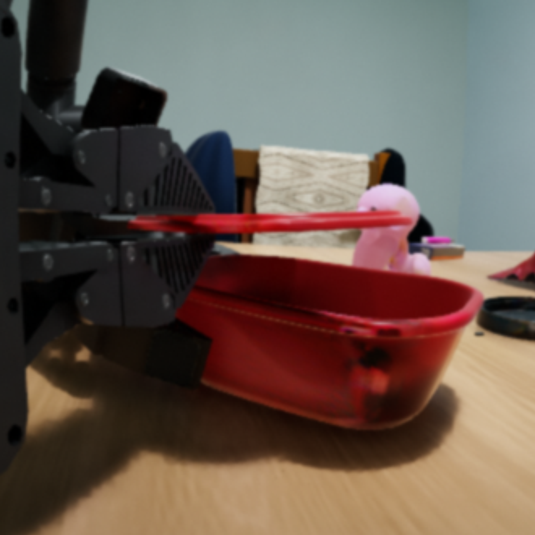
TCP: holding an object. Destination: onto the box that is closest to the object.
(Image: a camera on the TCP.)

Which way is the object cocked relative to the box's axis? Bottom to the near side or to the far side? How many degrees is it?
3° to the near side
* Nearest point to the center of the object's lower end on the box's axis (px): (320, 233)
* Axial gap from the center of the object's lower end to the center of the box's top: 23.6 mm
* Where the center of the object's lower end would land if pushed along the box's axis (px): (254, 272)
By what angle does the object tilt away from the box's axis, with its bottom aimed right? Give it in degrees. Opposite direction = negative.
6
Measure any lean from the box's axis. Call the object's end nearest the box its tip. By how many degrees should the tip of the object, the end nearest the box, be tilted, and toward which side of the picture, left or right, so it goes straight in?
6° to the left
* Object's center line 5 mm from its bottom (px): (257, 217)
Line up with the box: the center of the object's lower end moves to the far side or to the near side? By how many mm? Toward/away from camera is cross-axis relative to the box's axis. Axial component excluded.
Hard to tell from this view: probably between 15.0 mm to the near side and 3.0 mm to the far side. A closer look or another angle would help.
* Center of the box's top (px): (317, 279)
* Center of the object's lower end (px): (257, 227)
